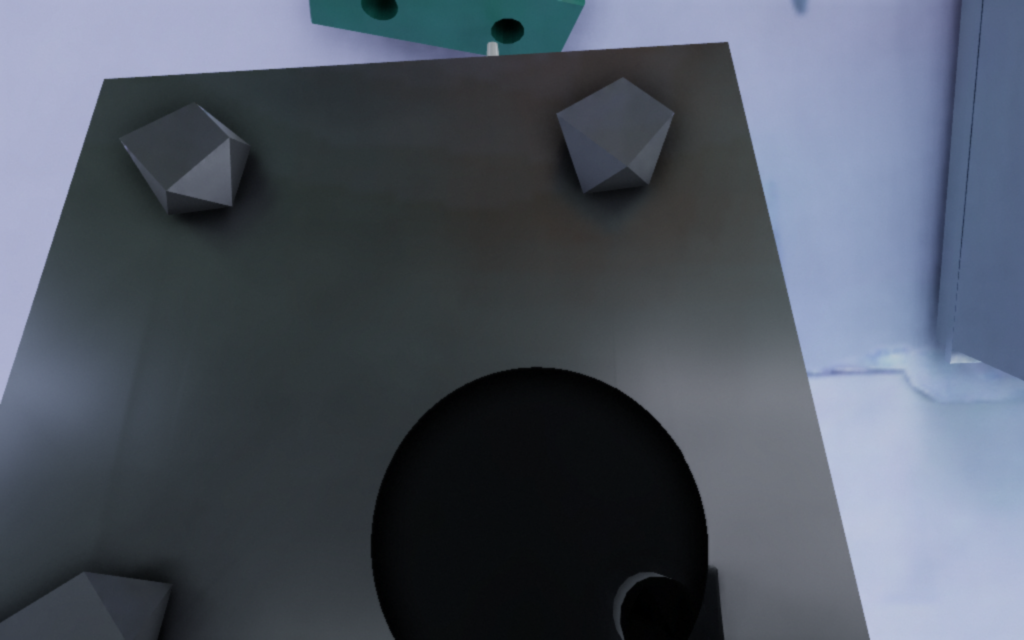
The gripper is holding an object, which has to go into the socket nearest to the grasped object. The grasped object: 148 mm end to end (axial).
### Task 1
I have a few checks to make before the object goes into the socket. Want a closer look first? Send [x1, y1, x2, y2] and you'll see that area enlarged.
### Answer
[430, 10, 530, 110]
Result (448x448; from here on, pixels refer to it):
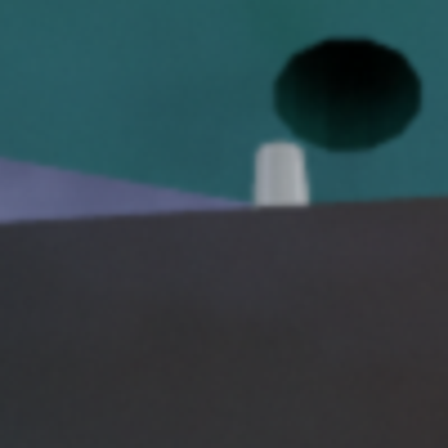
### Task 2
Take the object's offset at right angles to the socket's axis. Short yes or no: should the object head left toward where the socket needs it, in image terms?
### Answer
No
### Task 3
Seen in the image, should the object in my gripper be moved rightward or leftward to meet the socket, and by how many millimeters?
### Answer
Rightward, 3.0 mm
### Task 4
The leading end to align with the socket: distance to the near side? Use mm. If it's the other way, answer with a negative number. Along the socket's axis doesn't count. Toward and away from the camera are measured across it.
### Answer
0.0
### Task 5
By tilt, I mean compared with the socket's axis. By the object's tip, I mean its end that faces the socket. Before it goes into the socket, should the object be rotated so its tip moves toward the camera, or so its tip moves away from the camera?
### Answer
It should be rotated so its tip moves away from the camera.
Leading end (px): (279, 154)
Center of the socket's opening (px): (347, 96)
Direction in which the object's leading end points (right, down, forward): [-0.04, -1.00, 0.02]
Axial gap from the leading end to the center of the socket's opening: 3.0 mm
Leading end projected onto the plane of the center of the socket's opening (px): (278, 96)
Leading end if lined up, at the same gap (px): (348, 153)
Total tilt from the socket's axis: 13°
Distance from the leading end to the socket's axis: 3.0 mm
